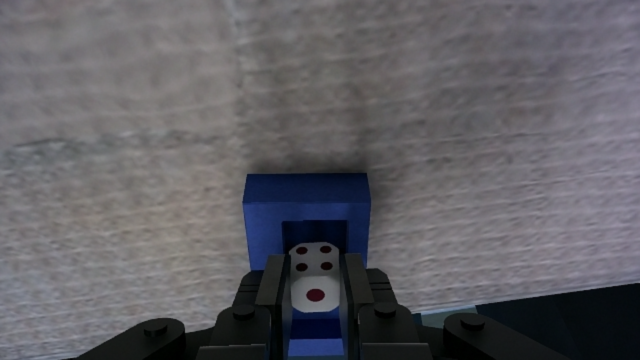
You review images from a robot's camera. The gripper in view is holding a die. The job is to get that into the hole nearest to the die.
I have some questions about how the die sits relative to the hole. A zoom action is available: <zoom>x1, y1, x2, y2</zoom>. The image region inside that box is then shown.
<zoom>270, 210, 390, 330</zoom>
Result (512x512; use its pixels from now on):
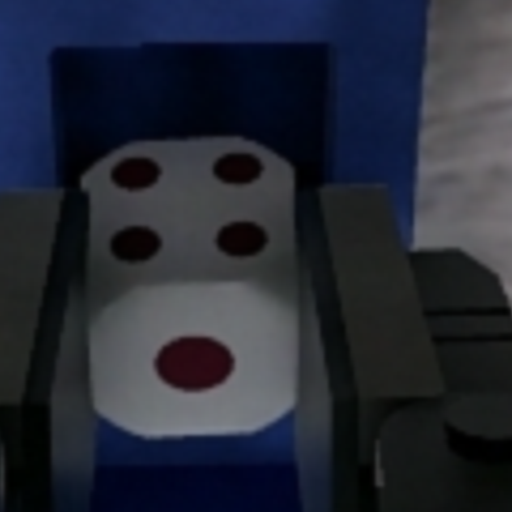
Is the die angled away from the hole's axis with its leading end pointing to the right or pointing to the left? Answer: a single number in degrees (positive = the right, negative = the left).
-0.4
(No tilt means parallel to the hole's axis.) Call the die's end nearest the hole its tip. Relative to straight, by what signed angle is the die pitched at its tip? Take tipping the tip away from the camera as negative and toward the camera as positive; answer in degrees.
-3.0°
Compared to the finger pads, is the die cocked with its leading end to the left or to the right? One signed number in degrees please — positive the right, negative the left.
-0.7
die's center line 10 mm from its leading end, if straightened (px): (192, 308)
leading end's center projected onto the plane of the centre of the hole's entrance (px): (190, 201)
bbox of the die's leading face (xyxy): [81, 129, 294, 291]
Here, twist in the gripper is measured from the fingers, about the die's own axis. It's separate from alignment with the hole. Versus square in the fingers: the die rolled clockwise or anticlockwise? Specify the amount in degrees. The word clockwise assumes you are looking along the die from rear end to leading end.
1.8° anticlockwise
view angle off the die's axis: 42.4°
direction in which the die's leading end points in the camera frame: [-0.03, -0.55, 0.83]
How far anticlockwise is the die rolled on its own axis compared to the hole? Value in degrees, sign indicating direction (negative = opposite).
2.0
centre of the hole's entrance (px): (194, 150)
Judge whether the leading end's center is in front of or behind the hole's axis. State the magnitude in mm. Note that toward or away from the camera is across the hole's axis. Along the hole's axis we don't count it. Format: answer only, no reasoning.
5.6 mm behind
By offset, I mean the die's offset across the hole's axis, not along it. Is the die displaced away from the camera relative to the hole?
Yes
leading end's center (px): (190, 212)
